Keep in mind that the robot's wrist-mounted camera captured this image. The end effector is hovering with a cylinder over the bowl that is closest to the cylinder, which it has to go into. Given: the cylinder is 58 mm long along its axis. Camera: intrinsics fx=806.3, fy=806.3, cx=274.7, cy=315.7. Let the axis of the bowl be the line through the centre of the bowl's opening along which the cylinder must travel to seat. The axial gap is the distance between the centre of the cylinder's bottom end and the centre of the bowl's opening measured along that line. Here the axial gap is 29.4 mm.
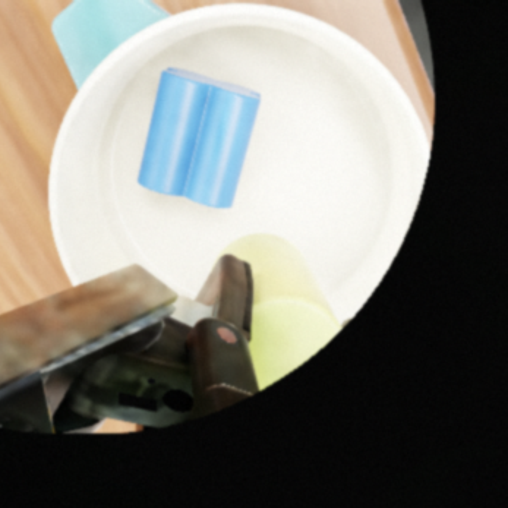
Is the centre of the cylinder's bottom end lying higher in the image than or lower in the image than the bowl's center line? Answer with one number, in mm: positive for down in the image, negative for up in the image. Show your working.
Leading end at [260, 281], bowl at [243, 211]
Gap along the axis ≈ 29.4 mm
Pushed straight in, it lands at [260, 254]
Its miss has a component of 43.1 px down in the image
Scale that way ≈ 2.99 px/mm
Offset = 43.1 / 2.99 = 14.4 mm
Final answer: 14.4

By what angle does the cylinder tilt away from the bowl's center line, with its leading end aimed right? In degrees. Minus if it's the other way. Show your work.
Leading end at [260, 281]
50 mm back along its center line: [279, 346]
If it were straight, that would be at [259, 346]
The difference has a component of 20.1 px right
At about 4.23 px/mm, that's 20.1 / 4.23 = 4.8 mm
Its tail end leans asin(4.8 / 50) = 6° that way, so its leading end points left
Final answer: -6

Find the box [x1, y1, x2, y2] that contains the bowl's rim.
[56, 14, 428, 379]

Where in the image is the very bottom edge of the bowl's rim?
[245, 380]

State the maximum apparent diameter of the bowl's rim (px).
372 px

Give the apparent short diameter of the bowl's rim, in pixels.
364 px

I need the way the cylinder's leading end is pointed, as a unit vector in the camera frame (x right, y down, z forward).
[-0.11, -0.34, 0.93]
